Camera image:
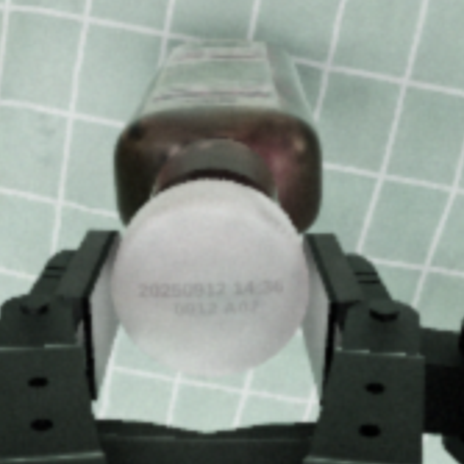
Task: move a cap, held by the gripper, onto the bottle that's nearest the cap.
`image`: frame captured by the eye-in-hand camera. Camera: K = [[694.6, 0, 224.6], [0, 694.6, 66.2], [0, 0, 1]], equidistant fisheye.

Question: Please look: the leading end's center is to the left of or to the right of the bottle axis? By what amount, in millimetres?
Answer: 0 mm

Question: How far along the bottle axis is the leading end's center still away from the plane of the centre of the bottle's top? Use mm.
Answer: 17 mm

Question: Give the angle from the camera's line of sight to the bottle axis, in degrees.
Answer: 26

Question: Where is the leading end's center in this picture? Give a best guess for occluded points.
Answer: (210, 267)

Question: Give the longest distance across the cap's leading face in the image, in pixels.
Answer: 185

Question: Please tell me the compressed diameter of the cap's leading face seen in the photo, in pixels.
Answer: 168

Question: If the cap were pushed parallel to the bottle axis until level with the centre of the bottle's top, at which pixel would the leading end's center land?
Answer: (213, 234)

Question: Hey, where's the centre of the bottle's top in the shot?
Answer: (212, 233)

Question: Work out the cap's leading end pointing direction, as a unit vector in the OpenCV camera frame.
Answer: [-0.01, -0.11, 0.99]
